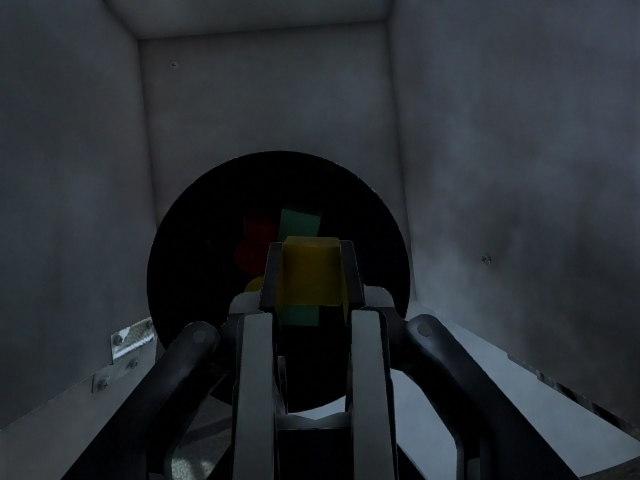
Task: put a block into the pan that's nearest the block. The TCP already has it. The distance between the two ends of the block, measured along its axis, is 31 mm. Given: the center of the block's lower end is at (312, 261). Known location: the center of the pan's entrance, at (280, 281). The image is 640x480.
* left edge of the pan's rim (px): (148, 282)
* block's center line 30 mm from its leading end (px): (312, 275)
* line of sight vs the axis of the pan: 11°
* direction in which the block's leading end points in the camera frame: [-0.03, -0.15, 0.99]
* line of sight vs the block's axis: 14°

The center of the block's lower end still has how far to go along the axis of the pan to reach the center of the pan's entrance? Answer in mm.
Hard to tell from nearly end-on: probably 0 to 18 mm. A look from the side would settle it.
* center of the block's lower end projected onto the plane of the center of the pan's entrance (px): (312, 260)
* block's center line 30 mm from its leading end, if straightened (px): (312, 265)

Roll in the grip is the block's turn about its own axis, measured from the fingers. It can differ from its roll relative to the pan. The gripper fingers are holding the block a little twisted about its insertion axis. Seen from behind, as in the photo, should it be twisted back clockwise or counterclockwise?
Counterclockwise

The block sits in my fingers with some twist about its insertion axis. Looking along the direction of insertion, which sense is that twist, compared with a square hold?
Clockwise

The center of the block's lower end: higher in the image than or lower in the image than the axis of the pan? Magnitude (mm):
higher, 13.8 mm

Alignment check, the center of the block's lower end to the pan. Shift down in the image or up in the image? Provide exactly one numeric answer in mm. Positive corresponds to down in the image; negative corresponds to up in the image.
13.8

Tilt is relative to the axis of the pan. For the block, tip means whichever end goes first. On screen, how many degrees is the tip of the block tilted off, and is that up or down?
9°, up

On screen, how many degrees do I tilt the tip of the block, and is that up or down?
9°, down

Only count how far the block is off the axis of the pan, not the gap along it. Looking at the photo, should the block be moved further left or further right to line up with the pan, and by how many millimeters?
Further left, 21.0 mm

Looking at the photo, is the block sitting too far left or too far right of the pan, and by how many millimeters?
Too far right, 21.0 mm
